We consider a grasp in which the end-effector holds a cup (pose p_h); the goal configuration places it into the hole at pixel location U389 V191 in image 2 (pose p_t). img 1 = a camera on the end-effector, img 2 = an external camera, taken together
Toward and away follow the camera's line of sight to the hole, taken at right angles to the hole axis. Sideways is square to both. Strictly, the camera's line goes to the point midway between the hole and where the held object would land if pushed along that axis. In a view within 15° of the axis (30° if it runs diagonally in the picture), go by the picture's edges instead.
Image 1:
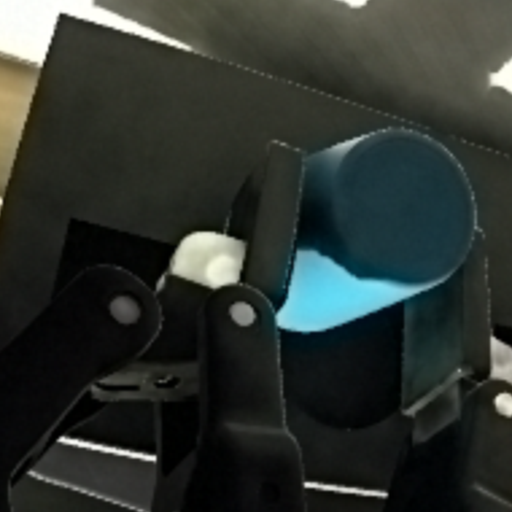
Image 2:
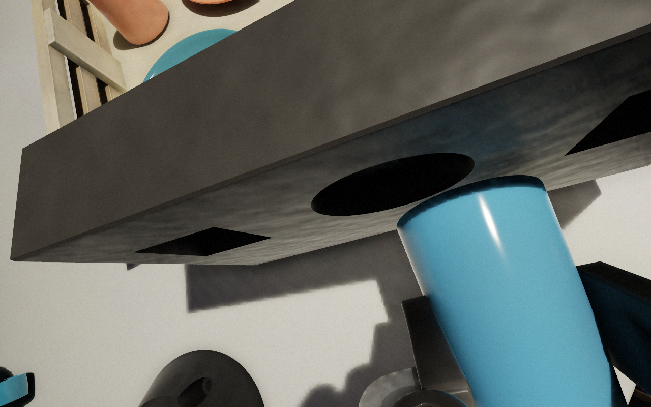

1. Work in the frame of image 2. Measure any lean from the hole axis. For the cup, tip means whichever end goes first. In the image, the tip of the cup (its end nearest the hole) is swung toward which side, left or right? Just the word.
left
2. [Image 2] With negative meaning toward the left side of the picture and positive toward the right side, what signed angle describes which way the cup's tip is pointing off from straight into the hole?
-2°
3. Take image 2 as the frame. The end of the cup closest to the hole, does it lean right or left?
It leans left.
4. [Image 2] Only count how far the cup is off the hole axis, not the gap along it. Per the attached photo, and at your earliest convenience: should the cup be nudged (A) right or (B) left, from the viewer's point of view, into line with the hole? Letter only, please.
B
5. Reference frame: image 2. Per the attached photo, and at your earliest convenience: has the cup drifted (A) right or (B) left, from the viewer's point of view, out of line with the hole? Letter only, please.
A
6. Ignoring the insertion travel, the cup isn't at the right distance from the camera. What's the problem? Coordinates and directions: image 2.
It's too far from the camera.
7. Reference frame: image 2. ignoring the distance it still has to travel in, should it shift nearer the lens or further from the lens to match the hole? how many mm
nearer the lens, 20.6 mm
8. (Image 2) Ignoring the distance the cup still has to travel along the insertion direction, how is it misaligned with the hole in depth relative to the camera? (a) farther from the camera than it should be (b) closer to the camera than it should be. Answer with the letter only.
a
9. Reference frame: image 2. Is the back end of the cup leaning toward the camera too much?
Yes
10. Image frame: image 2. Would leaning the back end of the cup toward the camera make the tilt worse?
Yes
